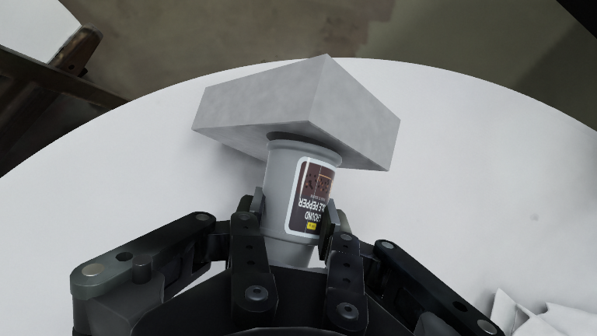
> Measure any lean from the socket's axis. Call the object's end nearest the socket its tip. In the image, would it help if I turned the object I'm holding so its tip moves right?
Yes
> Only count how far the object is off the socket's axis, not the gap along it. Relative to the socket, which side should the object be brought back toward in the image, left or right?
Left
